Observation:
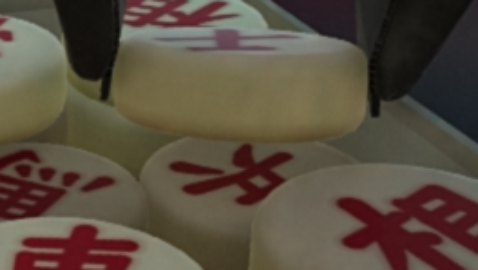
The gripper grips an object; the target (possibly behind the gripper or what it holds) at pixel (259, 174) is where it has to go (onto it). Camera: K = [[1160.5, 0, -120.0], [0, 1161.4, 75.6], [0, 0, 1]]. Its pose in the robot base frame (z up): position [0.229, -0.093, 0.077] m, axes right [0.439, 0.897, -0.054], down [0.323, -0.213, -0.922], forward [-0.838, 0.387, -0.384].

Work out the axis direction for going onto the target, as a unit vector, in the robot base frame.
[0.00, 0.00, -1.00]
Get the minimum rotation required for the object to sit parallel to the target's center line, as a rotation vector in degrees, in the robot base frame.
[9, 10, 0]
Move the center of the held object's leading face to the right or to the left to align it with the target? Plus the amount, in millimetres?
Right, 3 mm
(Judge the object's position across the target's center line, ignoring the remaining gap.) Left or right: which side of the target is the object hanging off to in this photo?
left
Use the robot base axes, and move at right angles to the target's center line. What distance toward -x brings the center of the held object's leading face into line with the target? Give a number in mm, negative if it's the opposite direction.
-2
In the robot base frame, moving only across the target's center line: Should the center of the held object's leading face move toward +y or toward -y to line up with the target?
+y
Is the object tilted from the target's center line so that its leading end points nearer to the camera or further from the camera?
Nearer
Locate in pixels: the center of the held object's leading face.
(234, 121)
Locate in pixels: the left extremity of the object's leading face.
(114, 113)
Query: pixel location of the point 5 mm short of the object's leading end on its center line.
(236, 76)
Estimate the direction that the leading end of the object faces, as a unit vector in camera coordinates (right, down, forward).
[-0.01, 0.99, 0.16]
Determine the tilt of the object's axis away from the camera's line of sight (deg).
79 degrees
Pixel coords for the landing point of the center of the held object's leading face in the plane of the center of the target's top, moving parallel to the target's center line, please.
(230, 173)
